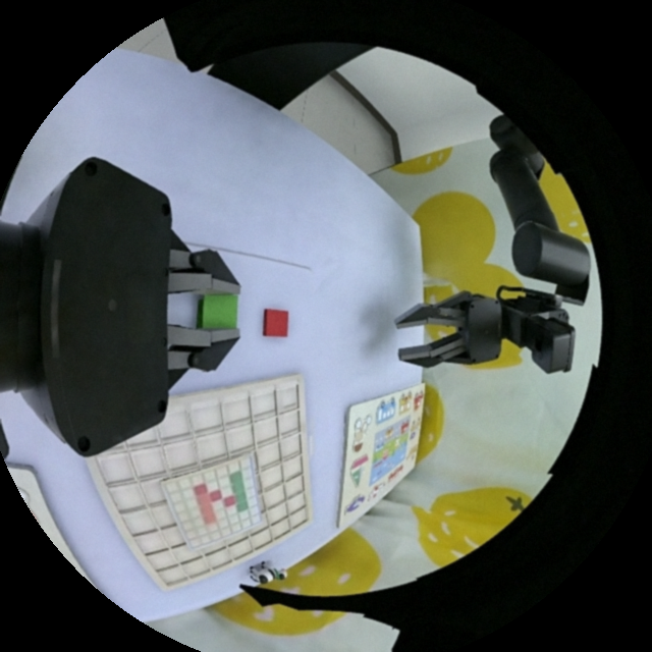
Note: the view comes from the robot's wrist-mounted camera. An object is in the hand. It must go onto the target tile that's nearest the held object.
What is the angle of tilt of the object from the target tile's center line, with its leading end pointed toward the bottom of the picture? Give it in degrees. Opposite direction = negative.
0
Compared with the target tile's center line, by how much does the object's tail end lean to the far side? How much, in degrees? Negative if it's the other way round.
-15
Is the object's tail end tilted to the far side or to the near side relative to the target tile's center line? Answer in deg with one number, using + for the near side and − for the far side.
15
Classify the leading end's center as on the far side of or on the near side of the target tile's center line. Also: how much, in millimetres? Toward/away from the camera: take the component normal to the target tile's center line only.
1 mm to the near side
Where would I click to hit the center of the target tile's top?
[212, 317]
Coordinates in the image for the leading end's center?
[219, 312]
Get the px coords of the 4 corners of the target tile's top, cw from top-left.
[199, 299], [227, 303], [225, 334], [196, 332]
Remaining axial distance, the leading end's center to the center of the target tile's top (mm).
19 mm
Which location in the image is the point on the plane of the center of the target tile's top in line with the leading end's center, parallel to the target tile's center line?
[211, 313]
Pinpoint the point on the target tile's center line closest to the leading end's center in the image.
[221, 316]
